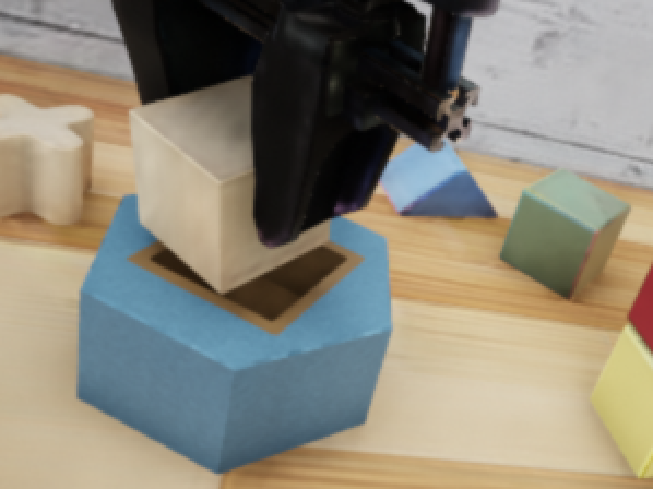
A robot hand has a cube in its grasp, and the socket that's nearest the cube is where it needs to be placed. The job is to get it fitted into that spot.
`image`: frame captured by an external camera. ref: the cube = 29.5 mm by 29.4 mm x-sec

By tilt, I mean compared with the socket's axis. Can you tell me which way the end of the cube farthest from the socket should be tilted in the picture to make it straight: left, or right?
Right
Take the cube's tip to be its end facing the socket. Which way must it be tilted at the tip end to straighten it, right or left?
left
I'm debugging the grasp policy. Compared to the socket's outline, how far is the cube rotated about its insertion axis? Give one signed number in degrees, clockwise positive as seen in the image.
17°
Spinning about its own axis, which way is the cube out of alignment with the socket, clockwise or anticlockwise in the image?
It's out clockwise.
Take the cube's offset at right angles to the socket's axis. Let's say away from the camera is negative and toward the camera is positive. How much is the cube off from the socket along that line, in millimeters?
-2.7 mm
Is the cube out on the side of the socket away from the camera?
Yes
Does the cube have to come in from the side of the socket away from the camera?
Yes
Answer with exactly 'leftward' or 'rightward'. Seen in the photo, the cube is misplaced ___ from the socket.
leftward
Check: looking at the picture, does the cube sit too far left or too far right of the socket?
Too far left
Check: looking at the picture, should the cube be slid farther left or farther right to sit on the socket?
Farther right
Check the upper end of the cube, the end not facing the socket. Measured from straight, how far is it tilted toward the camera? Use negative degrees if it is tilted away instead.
6°
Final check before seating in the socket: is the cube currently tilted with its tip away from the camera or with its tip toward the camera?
It is tilted with its tip 6° away from the camera.
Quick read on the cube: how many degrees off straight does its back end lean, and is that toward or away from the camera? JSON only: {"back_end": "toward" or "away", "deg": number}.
{"back_end": "toward", "deg": 6}
